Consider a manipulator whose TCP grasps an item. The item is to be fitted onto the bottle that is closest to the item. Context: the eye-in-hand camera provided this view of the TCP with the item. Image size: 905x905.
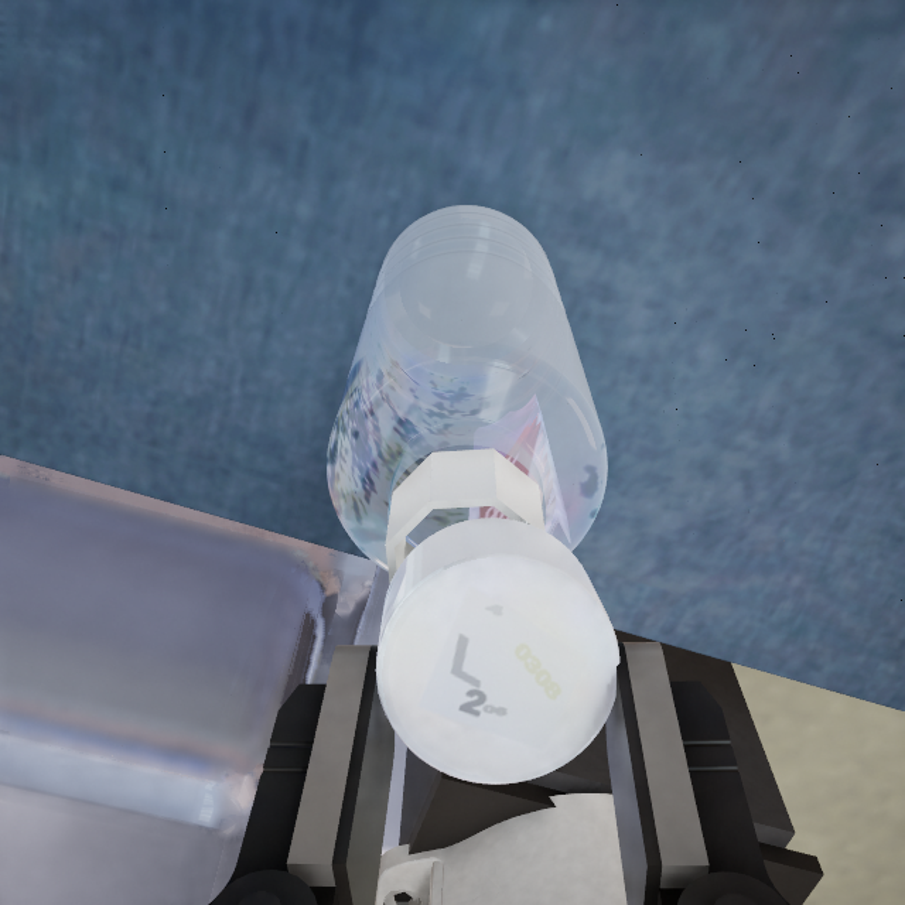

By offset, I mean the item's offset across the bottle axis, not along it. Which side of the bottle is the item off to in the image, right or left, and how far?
Right, 3 mm
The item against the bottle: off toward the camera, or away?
away
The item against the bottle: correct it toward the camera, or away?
toward the camera
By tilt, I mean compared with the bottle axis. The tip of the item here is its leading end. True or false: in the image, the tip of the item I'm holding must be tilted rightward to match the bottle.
True
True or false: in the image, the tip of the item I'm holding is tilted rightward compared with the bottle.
False
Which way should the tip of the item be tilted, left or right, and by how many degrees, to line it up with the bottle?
Right, 2.5 degrees
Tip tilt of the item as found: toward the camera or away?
As found, the tip is tilted 15.3° away from the camera.
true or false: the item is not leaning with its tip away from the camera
false
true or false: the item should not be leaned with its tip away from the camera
true
